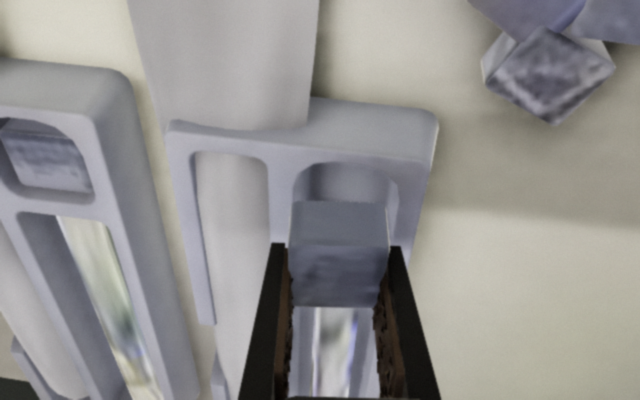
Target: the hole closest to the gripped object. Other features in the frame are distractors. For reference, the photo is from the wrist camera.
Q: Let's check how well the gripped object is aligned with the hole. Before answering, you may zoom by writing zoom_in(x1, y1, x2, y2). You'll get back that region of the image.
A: zoom_in(210, 40, 510, 340)
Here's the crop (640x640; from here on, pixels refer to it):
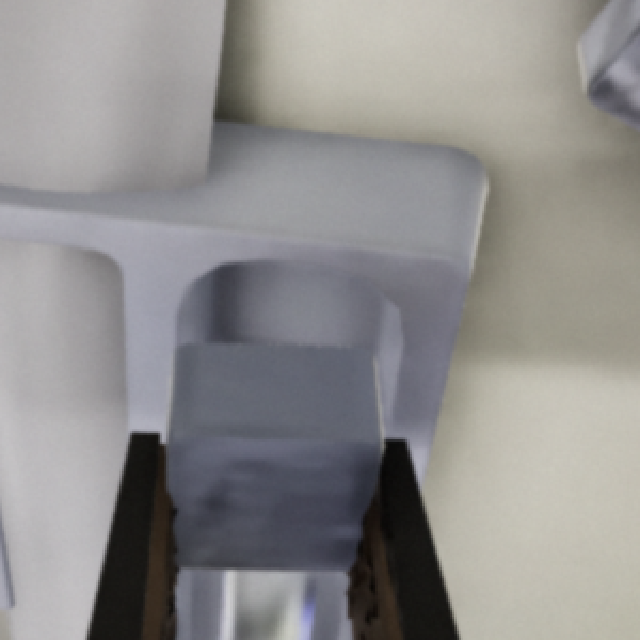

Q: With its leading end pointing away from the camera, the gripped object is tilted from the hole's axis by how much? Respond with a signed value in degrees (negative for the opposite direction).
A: -5

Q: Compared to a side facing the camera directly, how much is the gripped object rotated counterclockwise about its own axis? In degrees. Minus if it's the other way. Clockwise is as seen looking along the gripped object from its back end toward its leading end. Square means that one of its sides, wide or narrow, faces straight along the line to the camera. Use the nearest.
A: -4

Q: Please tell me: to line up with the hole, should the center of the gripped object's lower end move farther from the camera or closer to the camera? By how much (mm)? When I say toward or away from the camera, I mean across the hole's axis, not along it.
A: 17 mm farther

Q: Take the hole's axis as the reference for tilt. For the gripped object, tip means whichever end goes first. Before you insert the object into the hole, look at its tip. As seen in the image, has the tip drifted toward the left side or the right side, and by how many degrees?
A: The left side, 8 degrees

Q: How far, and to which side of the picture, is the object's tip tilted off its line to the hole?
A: 8° to the left
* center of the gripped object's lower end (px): (268, 411)
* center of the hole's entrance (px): (287, 364)
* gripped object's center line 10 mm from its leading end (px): (269, 467)
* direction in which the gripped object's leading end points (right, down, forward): [0.01, -0.74, 0.67]
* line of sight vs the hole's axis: 44°
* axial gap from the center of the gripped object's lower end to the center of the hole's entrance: 28 mm
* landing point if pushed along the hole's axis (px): (288, 288)
